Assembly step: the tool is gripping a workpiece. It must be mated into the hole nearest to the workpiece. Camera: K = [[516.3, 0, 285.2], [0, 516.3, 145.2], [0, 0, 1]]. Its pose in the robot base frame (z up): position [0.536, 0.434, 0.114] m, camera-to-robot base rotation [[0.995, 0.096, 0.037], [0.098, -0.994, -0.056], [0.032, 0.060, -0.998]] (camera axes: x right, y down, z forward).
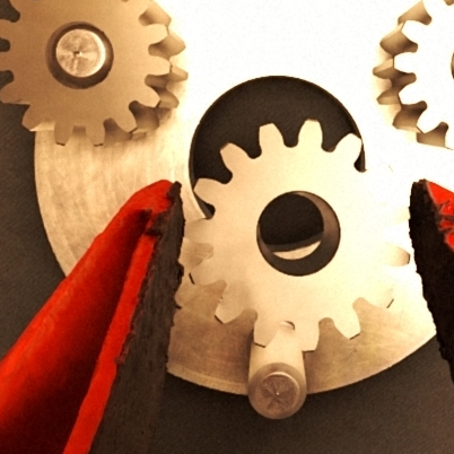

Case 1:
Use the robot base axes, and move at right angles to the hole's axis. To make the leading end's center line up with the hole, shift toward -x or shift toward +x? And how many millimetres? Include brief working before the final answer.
Move to the right ≈ -2.8 mm, along [1.00, 0.10, 0.00]
Move toward the bottom of the picture ≈ -11.7 mm, along [0.10, -1.00, 0.00]
x: -2.8 × 1.0 + -11.7 × 0.1 = -4.0 mm
Final answer: -x, 4.0 mm
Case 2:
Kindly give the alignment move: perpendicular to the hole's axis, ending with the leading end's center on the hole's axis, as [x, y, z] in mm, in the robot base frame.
[-3.9, 11.3, 0.0]
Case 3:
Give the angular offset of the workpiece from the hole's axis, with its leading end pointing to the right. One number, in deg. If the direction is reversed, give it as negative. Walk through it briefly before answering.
Leading end at (291, 226)
20 mm back along its center line: (296, 231)
If it were straight, that would be at (296, 248)
The difference has a component of 0.8 px to the right
At about 5.17 px/mm, that's 0.8 / 5.17 = 0.2 mm
Its back end leans asin(0.2 / 20) = 1° that way, so its leading end points to the left
Final answer: -1
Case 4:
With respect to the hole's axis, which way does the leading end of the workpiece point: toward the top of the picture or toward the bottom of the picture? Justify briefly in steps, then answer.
Leading end at (291, 226)
20 mm back along its center line: (296, 231)
If it were straight, that would be at (296, 248)
The difference has a component of 16.7 px toward the top of the picture
At about 5.11 px/mm, that's 16.7 / 5.11 = 3.3 mm
Its back end leans asin(3.3 / 20) = 9° that way, so its leading end points toward the bottom of the picture
Final answer: down
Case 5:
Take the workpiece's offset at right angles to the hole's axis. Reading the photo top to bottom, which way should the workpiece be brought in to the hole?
Toward the top
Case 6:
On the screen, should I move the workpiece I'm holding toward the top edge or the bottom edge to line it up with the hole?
top
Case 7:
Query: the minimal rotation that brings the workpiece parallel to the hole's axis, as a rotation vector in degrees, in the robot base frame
[9, 0, 0]
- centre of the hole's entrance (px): (277, 164)
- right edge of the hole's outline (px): (366, 163)
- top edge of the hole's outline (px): (277, 74)
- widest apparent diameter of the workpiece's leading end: 184 px
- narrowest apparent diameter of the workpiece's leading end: 181 px
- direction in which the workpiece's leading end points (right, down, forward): [-0.04, 0.10, 0.99]
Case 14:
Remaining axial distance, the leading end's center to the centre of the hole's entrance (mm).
Can't tell exactly from nearly end-on: roughly 17 to 33 mm. A look from the side would help.
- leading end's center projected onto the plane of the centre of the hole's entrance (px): (287, 204)
